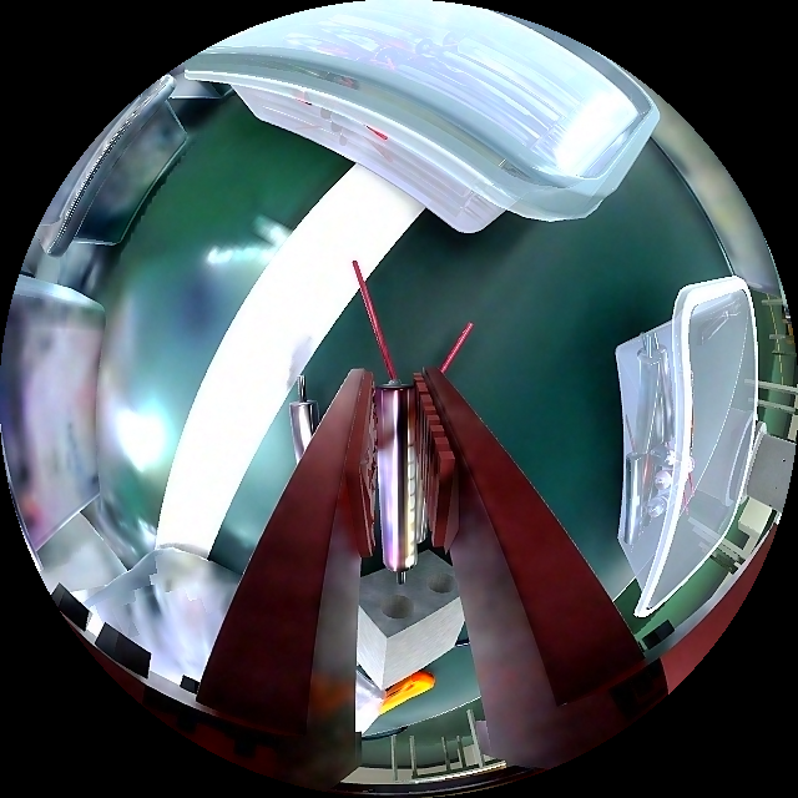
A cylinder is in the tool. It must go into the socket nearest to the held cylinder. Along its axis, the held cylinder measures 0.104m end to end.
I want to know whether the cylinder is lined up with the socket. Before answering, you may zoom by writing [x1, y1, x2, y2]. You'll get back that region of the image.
[320, 500, 490, 670]
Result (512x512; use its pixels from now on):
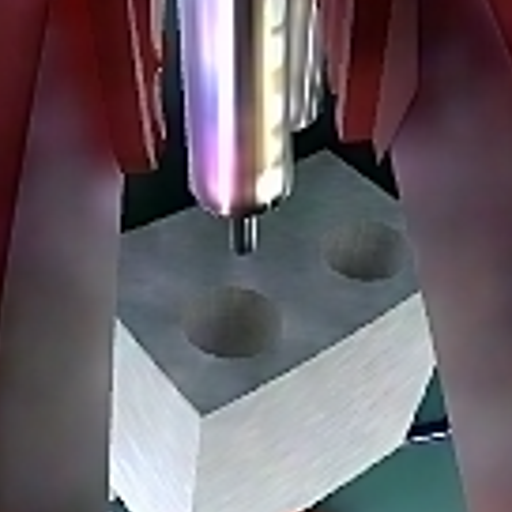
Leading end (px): (243, 248)
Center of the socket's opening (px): (231, 321)
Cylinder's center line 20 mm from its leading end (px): (237, 124)
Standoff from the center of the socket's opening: 12.1 mm
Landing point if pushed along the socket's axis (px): (235, 307)

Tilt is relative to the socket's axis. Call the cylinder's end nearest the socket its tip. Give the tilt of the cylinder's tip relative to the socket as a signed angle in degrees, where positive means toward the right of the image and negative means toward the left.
+6°

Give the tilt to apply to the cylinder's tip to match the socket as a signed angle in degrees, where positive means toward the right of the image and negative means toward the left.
-6°

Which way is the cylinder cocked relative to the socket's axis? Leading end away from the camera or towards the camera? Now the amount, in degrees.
0°

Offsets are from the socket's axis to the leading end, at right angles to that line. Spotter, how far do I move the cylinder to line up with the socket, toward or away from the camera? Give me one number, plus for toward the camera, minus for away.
+2.5 mm

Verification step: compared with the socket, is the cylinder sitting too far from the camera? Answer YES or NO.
YES
